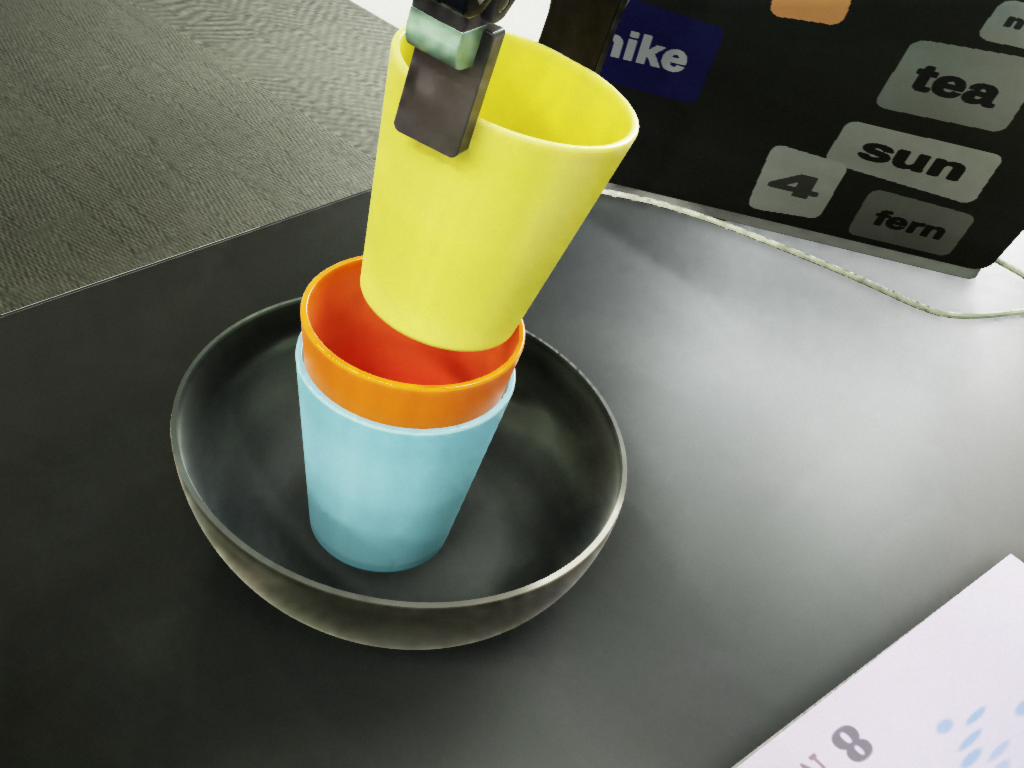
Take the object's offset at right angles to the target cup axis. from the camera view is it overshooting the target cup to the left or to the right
to the right
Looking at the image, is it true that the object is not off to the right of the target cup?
No
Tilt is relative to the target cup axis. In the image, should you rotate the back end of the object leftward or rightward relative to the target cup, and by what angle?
Leftward, 8°
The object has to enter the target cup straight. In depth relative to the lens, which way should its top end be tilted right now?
Toward the lens
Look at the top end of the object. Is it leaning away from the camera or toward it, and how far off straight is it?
Away from the camera, 2 degrees
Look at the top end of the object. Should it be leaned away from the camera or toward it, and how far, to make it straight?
Toward the camera, 2 degrees
